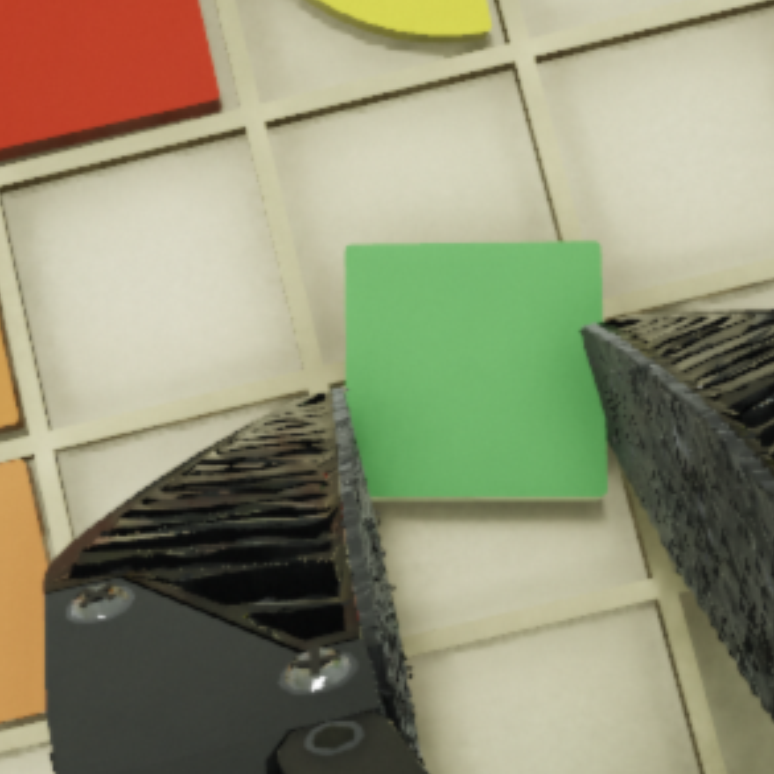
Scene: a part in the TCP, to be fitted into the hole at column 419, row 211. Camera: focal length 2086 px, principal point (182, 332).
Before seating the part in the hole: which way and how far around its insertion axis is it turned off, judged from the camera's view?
clockwise 13°
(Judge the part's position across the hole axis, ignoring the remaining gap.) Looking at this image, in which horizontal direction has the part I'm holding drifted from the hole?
To the right.
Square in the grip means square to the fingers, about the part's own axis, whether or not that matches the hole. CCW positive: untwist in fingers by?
+14°
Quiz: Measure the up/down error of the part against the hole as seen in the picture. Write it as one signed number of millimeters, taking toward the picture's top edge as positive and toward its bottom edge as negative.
-18.2 mm
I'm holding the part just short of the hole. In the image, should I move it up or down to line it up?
up
